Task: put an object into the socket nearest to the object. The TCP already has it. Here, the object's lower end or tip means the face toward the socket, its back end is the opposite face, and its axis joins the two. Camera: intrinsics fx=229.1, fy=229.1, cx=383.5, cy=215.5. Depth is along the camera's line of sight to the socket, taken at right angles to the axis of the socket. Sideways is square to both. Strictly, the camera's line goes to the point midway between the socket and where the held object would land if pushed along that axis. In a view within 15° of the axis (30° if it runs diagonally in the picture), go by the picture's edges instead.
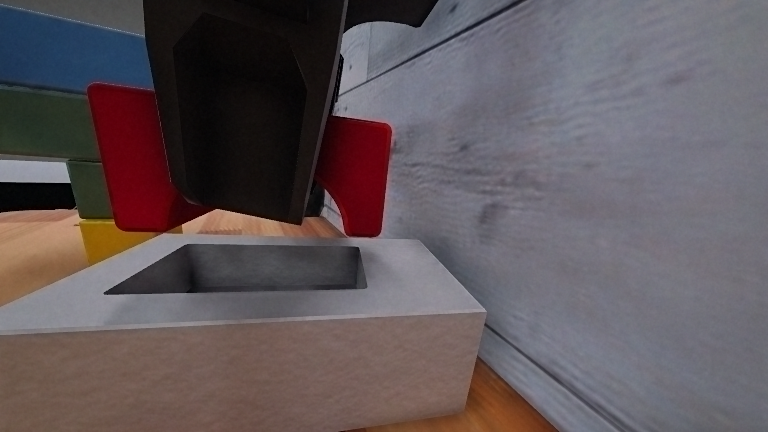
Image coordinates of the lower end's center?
(277, 220)

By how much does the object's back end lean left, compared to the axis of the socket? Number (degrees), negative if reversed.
0

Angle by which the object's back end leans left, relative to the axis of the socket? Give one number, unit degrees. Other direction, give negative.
0

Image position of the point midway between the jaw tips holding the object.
(273, 197)

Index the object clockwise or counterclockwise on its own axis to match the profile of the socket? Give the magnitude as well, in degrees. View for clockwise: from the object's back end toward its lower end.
clockwise, 1 degree

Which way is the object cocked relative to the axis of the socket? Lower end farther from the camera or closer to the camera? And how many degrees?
0 degrees

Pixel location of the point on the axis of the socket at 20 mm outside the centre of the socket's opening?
(265, 201)

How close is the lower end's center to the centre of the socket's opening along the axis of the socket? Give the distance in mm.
14.1 mm

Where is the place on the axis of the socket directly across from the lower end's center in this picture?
(265, 220)

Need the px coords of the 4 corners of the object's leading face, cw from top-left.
(113, 233), (193, 205), (366, 213), (381, 238)

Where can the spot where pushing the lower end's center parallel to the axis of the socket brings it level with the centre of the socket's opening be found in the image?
(278, 262)

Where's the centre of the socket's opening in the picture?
(267, 263)

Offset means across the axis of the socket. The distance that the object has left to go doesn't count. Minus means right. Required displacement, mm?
3.2 mm

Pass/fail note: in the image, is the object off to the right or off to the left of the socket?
Off to the right
